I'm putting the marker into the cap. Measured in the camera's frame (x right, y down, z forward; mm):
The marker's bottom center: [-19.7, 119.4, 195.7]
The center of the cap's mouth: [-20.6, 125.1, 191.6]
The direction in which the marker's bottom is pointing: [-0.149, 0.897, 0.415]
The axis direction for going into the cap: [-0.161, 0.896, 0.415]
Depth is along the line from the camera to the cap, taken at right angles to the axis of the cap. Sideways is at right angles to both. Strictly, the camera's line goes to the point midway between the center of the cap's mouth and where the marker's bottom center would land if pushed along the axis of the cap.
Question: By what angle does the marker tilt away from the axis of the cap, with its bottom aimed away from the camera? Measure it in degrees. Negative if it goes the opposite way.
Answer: 0

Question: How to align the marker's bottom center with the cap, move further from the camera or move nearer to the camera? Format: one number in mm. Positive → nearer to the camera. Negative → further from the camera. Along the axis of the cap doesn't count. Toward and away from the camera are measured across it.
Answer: 6.1

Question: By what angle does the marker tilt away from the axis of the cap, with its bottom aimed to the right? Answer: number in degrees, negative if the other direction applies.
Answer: 1
